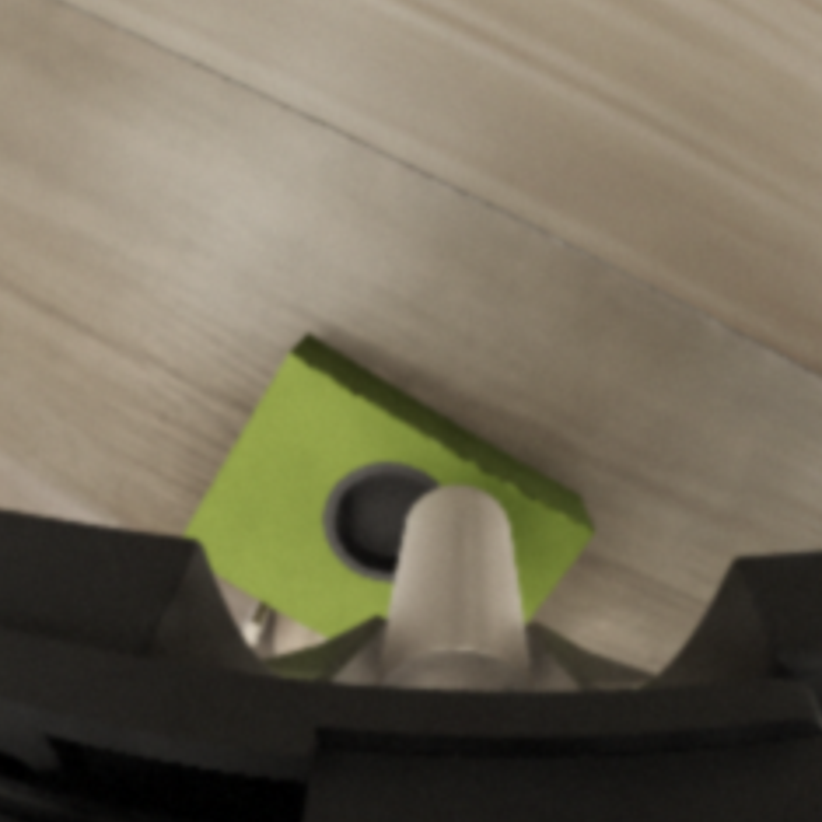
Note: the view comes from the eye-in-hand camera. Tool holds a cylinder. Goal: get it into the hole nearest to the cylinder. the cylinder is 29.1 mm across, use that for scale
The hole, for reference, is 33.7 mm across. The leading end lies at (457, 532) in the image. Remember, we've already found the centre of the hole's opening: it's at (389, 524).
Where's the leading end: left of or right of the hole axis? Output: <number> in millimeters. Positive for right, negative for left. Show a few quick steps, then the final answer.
Leading end at (457, 532), hole at (389, 524)
Gap along the axis ≈ 15.8 mm
Pushed straight in, it lands at (457, 510)
Its miss has a component of 66.2 px right
Scale that way ≈ 3.34 px/mm
Offset = 66.2 / 3.34 = 19.8 mm
So: 19.8
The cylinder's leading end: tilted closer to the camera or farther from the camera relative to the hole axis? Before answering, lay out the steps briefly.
If it were straight, the cylinder would be seen about 25° from end-on
It's seen about 22° from end-on
Its rear end leans 25 - 22 = 3° closer to the camera, so its leading end points farther from the camera
So: Farther
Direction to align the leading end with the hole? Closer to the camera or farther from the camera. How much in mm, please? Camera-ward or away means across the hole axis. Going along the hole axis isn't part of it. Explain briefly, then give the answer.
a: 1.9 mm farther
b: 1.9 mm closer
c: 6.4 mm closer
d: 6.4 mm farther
Leading end at (457, 532), hole at (389, 524)
Gap along the axis ≈ 15.8 mm
Pushed straight in, it lands at (457, 510)
Its miss has a component of 19.1 px closer to the camera
Scale that way ≈ 3.0 px/mm
Offset = 19.1 / 3.0 = 6.4 mm
So: d
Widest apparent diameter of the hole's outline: 112 px
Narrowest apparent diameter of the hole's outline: 99 px
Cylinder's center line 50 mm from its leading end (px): (455, 616)
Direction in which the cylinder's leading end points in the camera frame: [0.02, -0.03, 1.00]
